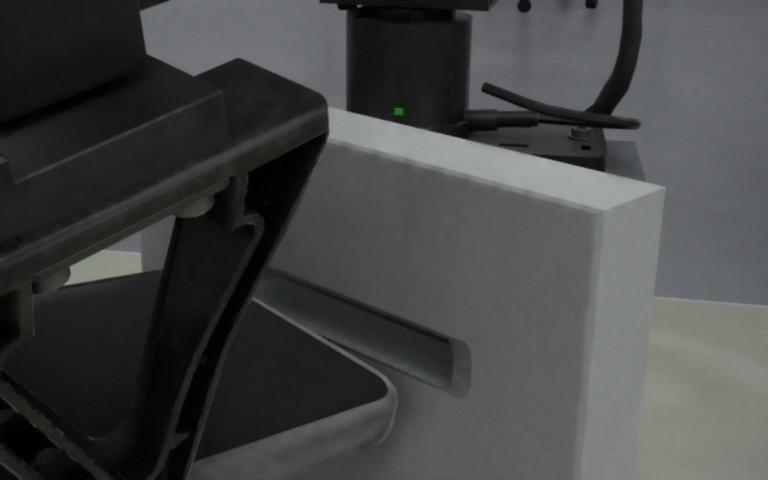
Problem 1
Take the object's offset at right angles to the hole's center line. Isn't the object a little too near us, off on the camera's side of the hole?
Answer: No
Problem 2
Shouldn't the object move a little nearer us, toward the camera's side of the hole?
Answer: Yes
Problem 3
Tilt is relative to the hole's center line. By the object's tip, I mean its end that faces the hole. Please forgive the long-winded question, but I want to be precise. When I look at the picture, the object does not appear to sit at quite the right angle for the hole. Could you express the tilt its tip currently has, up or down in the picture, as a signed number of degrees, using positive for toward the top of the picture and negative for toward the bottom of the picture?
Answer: -5°
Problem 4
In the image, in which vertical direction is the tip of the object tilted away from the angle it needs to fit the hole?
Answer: Down
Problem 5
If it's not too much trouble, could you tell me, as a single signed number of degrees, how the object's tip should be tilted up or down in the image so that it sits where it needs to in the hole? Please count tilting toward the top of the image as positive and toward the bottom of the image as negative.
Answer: +5°
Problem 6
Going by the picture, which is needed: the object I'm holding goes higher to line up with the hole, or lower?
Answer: higher
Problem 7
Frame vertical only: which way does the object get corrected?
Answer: Toward the top
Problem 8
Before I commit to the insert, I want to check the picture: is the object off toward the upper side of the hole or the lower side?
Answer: It's off toward the lower side in the picture.
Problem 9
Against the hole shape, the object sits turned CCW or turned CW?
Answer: CW
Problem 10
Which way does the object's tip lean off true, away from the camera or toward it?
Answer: Away
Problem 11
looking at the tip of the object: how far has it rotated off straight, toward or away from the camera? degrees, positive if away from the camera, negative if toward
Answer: +5°
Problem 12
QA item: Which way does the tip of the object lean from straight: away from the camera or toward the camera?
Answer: The tip leans 5° away from the camera.
